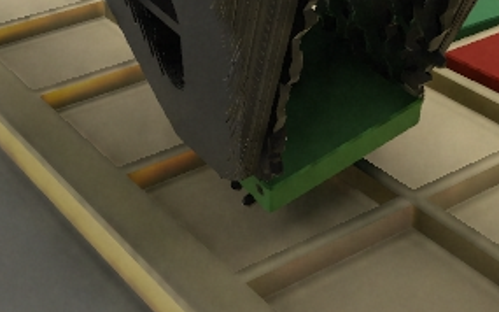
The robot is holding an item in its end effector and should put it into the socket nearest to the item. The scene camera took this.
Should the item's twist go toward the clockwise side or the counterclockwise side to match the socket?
clockwise

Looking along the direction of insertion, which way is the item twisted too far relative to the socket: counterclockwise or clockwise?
counterclockwise

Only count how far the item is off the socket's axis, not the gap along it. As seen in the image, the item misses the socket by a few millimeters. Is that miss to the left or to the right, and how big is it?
To the right, 3.9 mm

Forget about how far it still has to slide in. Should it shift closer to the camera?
Yes

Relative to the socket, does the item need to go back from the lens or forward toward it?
Forward toward the lens, 3.1 mm.

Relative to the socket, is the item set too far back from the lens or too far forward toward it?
Too far back from the lens, 3.1 mm.

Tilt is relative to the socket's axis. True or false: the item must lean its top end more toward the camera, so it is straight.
False

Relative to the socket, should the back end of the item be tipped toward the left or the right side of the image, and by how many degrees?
Toward the left side, 1.6 degrees
